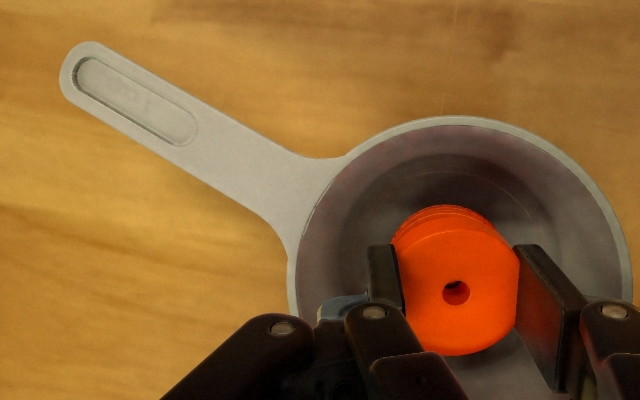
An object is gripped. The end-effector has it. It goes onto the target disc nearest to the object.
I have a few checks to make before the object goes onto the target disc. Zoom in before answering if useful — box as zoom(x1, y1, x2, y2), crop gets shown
zoom(350, 140, 570, 360)
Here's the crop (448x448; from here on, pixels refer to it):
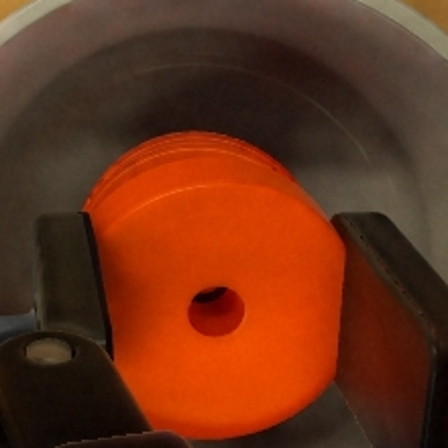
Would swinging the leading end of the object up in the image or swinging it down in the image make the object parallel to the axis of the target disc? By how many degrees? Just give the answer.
Down, 18 degrees
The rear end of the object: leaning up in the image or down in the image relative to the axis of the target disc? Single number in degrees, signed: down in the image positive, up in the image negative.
18
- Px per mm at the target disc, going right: 7.0
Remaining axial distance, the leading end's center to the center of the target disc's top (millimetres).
Can't tell exactly when looking along the axis: roughly 3 to 23 mm. A look from the side would settle it.
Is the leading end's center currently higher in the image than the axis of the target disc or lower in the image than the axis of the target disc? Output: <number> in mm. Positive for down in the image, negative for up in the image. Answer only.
0.0
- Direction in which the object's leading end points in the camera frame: [0.04, -0.32, 0.95]
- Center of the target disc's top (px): [198, 272]
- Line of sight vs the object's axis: 28 degrees
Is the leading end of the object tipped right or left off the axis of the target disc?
Left
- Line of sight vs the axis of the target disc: 8 degrees
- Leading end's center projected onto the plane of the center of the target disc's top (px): [199, 272]
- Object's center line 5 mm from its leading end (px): [208, 299]
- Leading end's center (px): [202, 282]
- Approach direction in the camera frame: [0.18, -0.01, 0.98]
